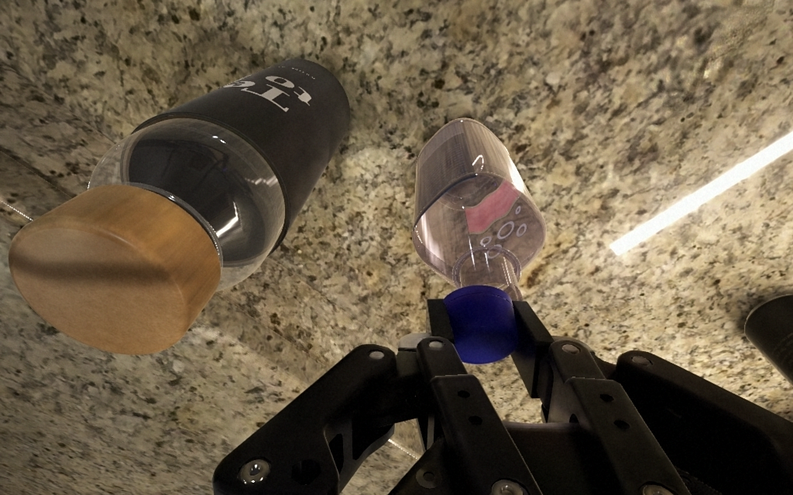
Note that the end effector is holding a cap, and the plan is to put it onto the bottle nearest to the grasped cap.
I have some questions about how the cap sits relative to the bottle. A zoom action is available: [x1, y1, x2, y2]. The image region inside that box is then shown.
[420, 250, 570, 400]
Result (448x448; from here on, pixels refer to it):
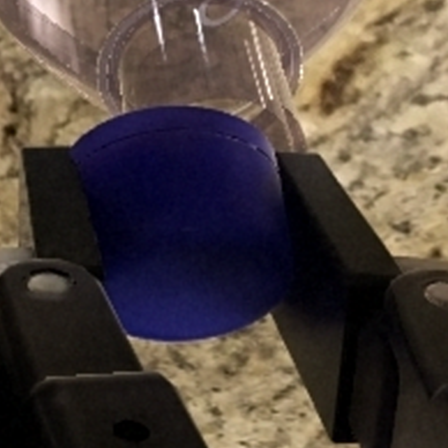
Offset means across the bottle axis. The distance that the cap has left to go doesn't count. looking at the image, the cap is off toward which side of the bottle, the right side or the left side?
the left side
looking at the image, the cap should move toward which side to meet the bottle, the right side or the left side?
the right side
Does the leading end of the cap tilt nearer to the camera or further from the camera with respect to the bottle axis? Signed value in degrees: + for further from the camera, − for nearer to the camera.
-13
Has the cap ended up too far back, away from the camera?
No
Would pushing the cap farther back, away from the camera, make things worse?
No
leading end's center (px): (166, 171)
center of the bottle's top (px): (217, 158)
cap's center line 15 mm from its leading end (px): (179, 264)
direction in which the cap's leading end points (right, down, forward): [0.03, -0.71, 0.70]
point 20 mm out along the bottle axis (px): (239, 257)
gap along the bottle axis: 5.3 mm
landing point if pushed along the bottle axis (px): (162, 146)
